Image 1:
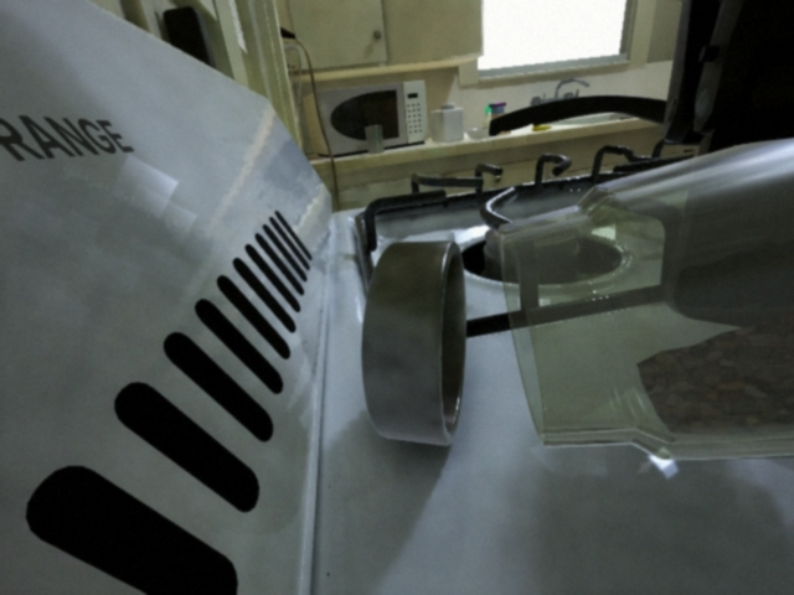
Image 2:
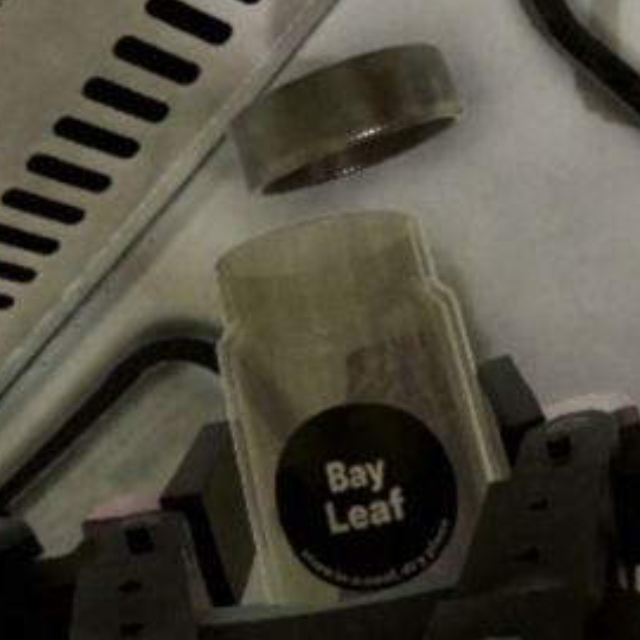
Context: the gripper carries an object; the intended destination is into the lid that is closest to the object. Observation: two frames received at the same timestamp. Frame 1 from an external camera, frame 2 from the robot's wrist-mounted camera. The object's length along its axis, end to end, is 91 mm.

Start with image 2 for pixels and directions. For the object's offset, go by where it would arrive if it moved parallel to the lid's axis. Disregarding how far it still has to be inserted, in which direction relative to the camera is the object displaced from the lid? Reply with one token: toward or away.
toward

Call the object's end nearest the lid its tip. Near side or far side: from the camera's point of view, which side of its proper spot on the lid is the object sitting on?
Near side
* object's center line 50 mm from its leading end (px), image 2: (382, 516)
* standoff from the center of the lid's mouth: 13.3 mm
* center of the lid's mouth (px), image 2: (359, 158)

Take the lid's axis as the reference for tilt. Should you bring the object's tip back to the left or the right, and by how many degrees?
The left, 5.8°

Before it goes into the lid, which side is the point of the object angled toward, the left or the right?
It's angled toward the right.
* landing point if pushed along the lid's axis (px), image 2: (293, 179)
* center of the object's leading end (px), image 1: (522, 331)
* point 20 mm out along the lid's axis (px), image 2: (396, 257)
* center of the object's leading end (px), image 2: (317, 247)
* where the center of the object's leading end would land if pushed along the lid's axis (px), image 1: (447, 328)

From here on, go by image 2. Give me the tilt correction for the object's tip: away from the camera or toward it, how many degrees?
Toward the camera, 12.2°

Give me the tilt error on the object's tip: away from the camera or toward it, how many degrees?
Away from the camera, 12.2°
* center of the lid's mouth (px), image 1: (456, 340)
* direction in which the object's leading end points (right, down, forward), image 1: [-0.91, 0.20, 0.37]
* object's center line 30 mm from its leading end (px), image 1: (735, 298)
